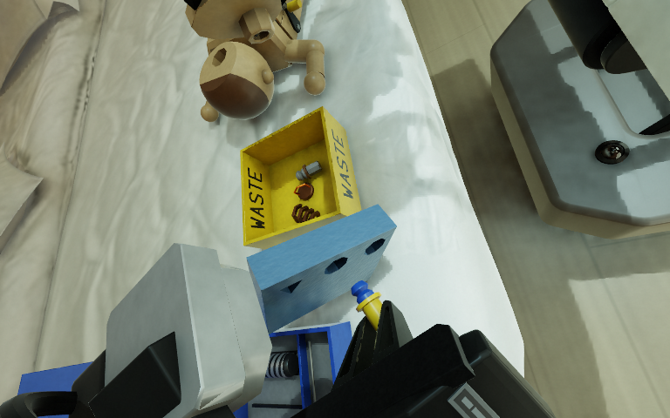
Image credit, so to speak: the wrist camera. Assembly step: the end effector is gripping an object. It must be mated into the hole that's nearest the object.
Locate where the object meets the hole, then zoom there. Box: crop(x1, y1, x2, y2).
crop(280, 240, 390, 350)
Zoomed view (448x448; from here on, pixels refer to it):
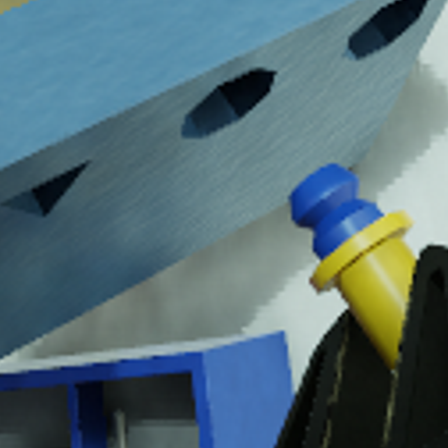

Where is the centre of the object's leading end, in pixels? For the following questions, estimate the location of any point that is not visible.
(312,180)

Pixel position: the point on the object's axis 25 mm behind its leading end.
(399,306)

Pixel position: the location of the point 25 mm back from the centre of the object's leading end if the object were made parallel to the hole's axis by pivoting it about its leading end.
(397,306)

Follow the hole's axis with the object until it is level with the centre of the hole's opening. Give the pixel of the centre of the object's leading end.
(250,87)

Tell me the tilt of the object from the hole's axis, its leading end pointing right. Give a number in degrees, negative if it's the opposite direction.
-0.9

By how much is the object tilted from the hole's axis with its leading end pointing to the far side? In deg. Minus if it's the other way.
-2.8

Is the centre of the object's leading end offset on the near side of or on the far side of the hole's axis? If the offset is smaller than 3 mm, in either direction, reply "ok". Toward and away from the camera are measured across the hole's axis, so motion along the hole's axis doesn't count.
ok
